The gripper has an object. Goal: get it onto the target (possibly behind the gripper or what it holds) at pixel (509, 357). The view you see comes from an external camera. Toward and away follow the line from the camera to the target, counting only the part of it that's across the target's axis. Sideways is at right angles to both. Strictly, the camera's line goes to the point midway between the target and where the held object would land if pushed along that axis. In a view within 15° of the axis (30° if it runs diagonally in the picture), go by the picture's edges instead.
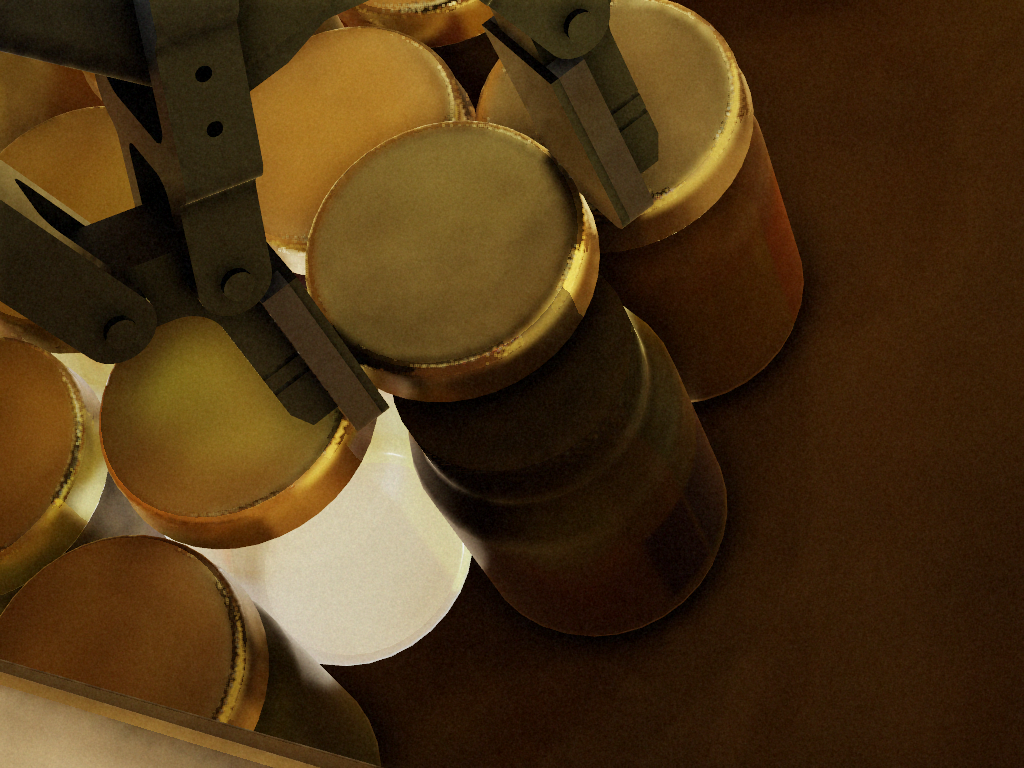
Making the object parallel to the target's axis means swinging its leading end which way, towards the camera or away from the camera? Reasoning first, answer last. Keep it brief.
If it were straight, the object would be seen about 35° from end-on
It's seen about 32° from end-on
Its rear end leans 35 - 32 = 3° towards the camera, so its leading end points away from the camera
Final answer: Towards
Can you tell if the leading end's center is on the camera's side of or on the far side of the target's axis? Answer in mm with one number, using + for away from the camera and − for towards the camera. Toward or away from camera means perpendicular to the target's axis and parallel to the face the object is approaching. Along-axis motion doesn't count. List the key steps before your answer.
Leading end at (456, 270), target at (509, 357)
Gap along the axis ≈ 5.5 mm
Pushed straight on, it lands at (465, 286)
Its miss has a component of 83.1 px away from the camera
Scale that way ≈ 4.78 px/mm
Offset = 83.1 / 4.78 = 17.4 mm
Final answer: 17.4
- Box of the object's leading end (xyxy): [316, 144, 599, 404]
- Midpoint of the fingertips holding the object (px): (471, 277)
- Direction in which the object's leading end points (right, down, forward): [0.22, 0.42, 0.88]
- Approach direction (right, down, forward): [0.27, 0.45, 0.85]
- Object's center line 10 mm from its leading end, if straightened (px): (439, 241)
